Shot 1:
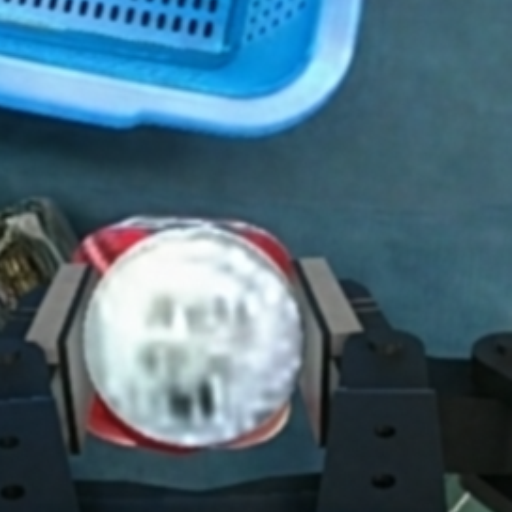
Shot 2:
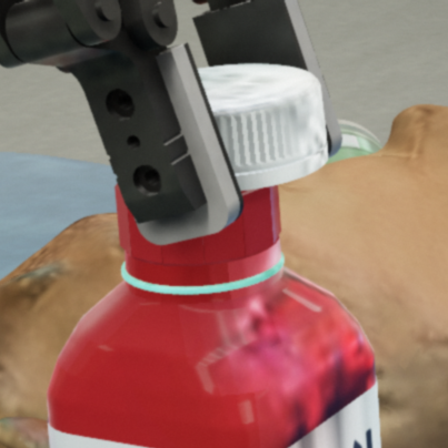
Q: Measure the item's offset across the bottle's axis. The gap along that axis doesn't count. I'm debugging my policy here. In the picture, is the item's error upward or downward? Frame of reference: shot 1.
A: Upward

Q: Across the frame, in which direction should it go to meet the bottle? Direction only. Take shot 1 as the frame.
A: left
